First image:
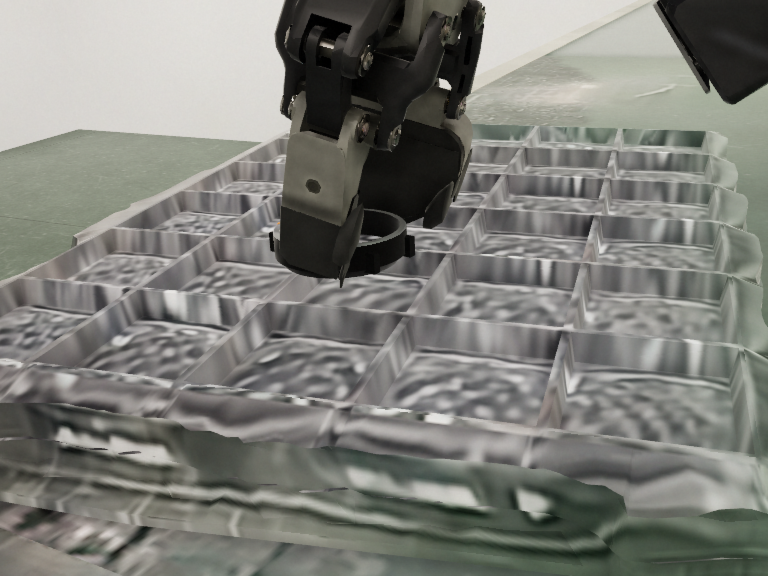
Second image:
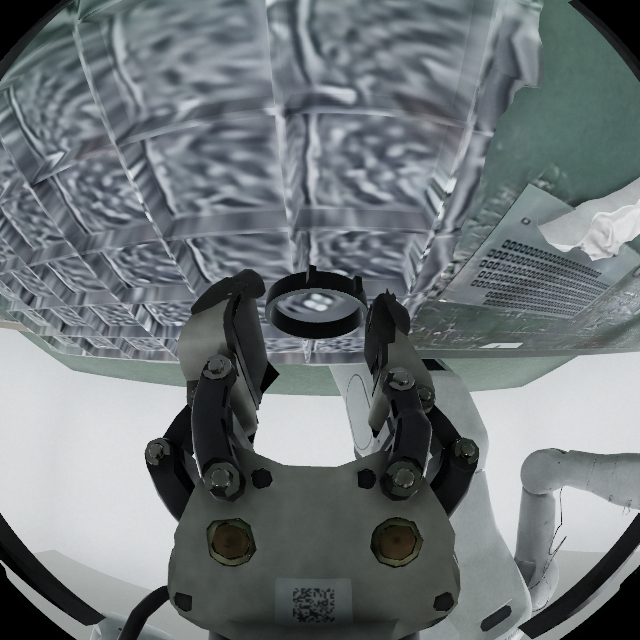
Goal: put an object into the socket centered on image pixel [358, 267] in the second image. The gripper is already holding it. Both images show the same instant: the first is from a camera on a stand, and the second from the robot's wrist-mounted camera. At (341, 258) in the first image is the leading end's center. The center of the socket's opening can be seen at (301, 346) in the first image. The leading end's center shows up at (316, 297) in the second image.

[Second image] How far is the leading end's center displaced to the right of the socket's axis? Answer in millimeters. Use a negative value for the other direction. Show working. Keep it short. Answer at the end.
Leading end at (316, 297), socket at (358, 267)
Gap along the axis ≈ 24.7 mm
Pushed straight in, it lands at (316, 258)
Its miss has a component of 41.4 px to the left
Scale that way ≈ 1.86 px/mm
Offset = 41.4 / 1.86 = 22.3 mm
So: -22.3

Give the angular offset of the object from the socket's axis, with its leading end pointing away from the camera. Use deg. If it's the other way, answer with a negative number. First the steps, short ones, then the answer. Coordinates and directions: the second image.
If it were straight, the object would be seen about 56° from end-on
It's seen about 56° from end-on
Its rear end leans 56 - 56 = 0°
So: 0

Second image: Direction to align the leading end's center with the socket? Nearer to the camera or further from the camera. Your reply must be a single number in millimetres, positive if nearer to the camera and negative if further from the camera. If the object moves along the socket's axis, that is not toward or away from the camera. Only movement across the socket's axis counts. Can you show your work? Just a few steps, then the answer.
The second image: leading end at (316, 297), socket at (358, 267)
The first image: leading end at (341, 258), socket at (301, 346)
Let g be the gap along the axis, d the offset away from the second image's camera, and s the offset to the right in the second image
s ≈ -22.3 mm
In the second image it looks 11.4 mm out along the axis: 0.77 g + 0.64 d + 0.06 s = 11.4
In the first image it looks 16.6 mm across the axis (right is positive): -0.94 d - 0.33 s = 16.6
Solving: g = 24.7 mm, d = -9.8 mm
So: -9.8
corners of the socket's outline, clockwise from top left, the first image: (183, 381), (267, 302), (404, 315), (344, 401)
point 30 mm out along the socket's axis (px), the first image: (295, 265)
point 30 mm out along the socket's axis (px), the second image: (363, 314)
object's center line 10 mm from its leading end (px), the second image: (316, 315)
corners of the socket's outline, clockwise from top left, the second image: (294, 231), (429, 234), (404, 296), (301, 296)
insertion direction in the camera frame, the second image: [-0.01, -0.87, 0.50]
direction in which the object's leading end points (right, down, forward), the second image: [0.01, -0.88, 0.48]
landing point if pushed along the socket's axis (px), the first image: (345, 321)
